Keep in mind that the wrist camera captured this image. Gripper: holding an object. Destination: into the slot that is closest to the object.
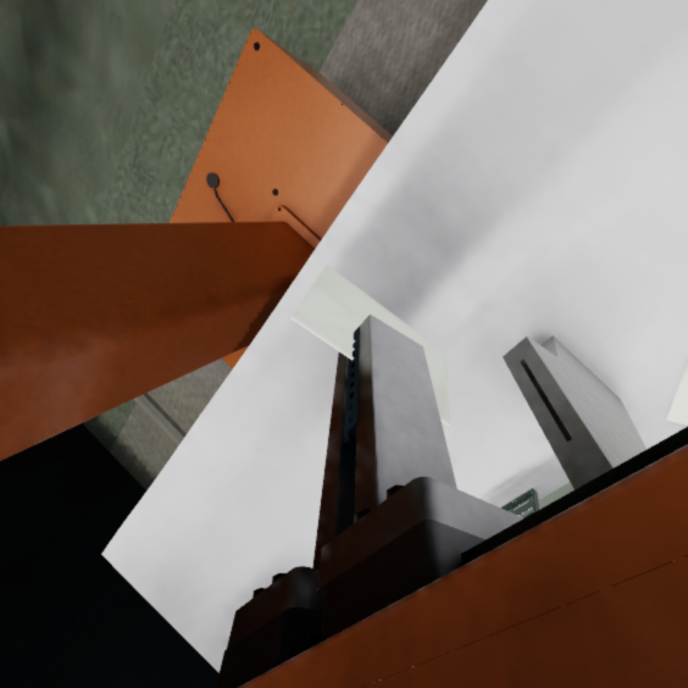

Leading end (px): (448, 387)
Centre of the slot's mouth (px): (543, 395)
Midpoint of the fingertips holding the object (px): (381, 349)
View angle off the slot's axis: 38°
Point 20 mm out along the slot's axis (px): (510, 377)
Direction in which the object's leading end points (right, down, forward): [0.78, 0.58, 0.24]
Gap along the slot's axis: 32.9 mm
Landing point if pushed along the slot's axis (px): (504, 414)
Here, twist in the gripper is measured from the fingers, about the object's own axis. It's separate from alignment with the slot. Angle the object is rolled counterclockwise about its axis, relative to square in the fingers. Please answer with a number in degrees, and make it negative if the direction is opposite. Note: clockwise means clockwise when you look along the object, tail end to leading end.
-2
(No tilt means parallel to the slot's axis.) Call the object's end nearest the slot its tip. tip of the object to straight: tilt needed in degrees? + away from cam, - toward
+13°
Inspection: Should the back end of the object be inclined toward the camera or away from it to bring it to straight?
The back end should be inclined 13° toward the camera.
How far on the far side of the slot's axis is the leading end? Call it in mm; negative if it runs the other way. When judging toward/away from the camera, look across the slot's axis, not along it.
+12.5
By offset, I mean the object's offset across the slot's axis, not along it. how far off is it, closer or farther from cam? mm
farther, 12.5 mm
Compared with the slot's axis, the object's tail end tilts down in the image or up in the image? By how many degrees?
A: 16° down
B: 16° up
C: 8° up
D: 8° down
C
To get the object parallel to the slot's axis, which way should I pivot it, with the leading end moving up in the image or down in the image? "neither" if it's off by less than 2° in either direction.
Up
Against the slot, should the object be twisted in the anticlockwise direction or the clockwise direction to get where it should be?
anticlockwise
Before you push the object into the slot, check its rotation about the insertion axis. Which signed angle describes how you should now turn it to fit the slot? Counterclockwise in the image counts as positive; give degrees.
+3°
